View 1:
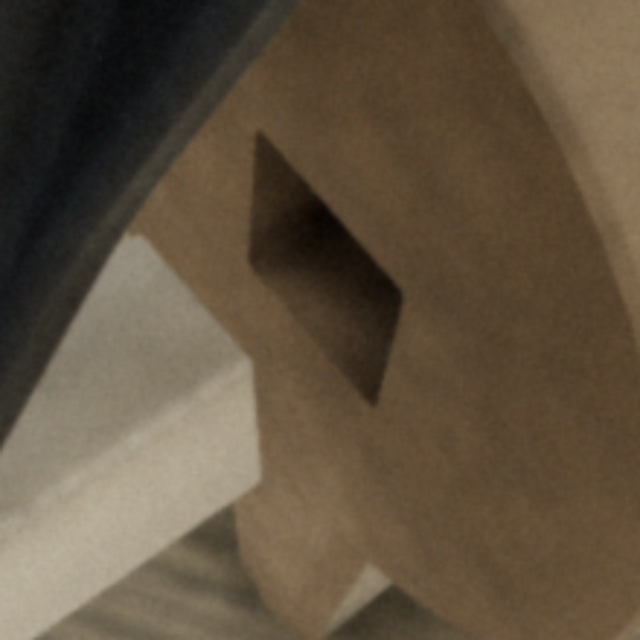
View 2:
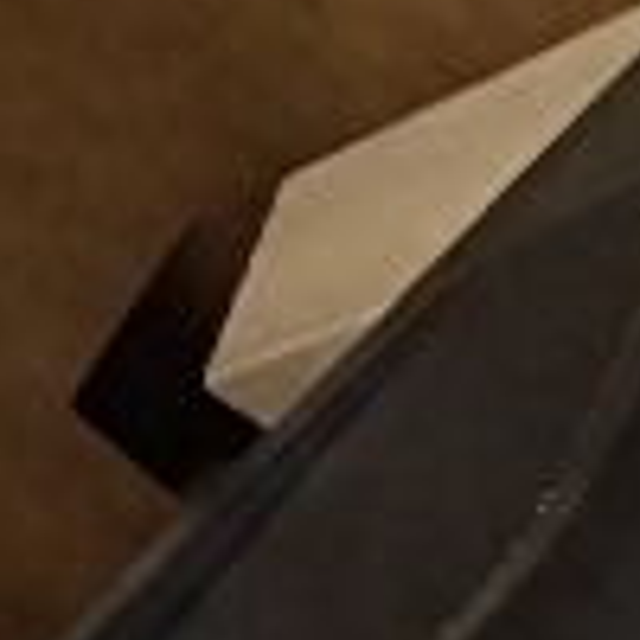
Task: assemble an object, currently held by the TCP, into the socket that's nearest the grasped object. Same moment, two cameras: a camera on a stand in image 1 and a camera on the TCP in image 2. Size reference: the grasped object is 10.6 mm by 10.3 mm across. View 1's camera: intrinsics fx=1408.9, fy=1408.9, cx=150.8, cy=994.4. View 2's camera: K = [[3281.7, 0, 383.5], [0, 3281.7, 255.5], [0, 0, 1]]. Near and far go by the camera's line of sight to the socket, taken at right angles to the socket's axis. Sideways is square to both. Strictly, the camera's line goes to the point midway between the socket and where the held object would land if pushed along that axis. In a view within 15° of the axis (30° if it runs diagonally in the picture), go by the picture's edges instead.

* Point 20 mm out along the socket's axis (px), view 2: [490, 249]
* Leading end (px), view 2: [338, 341]
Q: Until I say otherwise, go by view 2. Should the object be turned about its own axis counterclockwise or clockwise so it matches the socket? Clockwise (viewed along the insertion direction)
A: Clockwise
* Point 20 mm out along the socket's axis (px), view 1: [31, 509]
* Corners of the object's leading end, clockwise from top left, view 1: [138, 226], [254, 360], [264, 483], [162, 363]
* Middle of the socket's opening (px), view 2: [235, 388]
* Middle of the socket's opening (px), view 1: [319, 278]
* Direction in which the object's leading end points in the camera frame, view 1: [0.82, -0.58, 0.03]
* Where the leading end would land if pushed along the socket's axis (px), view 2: [248, 389]
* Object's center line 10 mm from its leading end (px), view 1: [53, 465]
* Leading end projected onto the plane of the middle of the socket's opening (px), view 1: [312, 274]
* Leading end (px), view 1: [204, 361]
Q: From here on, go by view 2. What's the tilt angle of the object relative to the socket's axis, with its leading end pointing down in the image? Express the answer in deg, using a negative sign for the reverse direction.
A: -4
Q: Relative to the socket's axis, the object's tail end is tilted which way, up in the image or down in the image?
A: Down
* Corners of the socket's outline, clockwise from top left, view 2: [199, 204], [394, 371], [272, 576], [65, 406]
